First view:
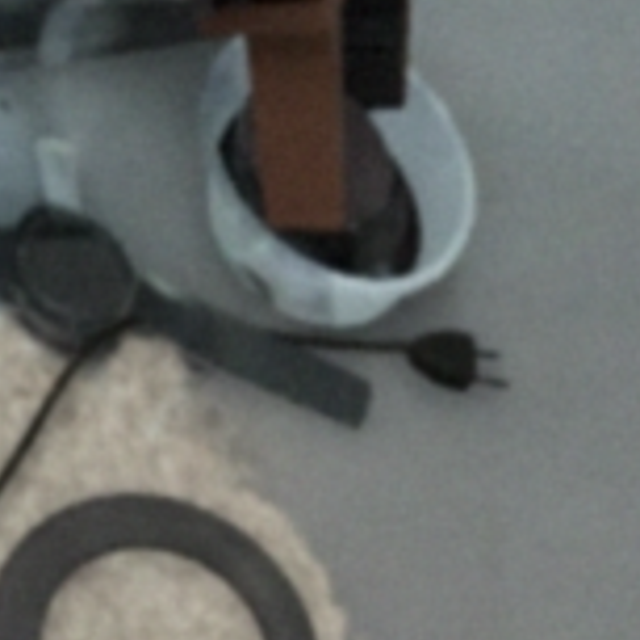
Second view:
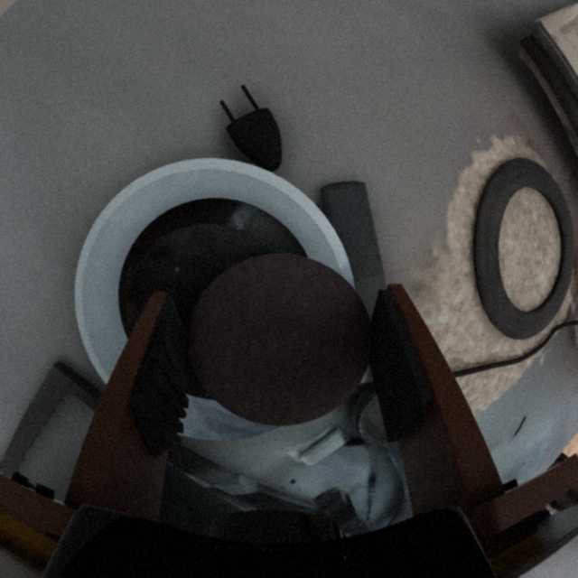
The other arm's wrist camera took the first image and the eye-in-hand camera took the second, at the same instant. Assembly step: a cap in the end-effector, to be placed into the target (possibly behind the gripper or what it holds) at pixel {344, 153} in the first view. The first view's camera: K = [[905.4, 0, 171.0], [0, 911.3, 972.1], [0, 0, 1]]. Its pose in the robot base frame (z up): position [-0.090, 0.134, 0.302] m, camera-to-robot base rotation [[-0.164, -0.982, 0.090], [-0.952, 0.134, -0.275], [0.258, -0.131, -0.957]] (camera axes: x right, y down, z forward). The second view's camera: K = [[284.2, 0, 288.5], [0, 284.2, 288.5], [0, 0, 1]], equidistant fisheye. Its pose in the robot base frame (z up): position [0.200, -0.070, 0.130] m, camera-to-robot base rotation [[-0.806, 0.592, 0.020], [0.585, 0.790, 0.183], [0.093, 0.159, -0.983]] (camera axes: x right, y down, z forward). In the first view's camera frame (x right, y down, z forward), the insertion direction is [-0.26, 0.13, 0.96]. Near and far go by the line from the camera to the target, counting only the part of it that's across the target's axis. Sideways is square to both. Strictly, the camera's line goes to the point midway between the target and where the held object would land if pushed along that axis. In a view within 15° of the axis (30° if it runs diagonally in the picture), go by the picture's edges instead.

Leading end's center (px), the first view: (314, 156)
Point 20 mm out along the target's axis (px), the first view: (368, 97)
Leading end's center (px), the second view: (280, 345)
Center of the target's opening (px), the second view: (202, 315)
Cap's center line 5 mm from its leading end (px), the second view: (280, 351)
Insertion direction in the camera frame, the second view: [-0.09, -0.16, 0.98]
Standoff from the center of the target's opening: 12.7 mm
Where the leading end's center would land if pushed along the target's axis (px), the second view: (278, 333)
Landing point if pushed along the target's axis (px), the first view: (300, 191)
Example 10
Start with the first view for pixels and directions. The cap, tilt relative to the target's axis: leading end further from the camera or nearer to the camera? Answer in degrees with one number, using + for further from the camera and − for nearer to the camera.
-4
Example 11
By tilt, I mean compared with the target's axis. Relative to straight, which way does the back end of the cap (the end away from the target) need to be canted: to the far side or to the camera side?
Camera side
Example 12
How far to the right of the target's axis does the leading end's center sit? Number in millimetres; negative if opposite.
-9.3
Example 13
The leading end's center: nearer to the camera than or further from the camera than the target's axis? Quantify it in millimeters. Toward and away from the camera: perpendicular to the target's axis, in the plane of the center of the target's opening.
Nearer, 26.5 mm
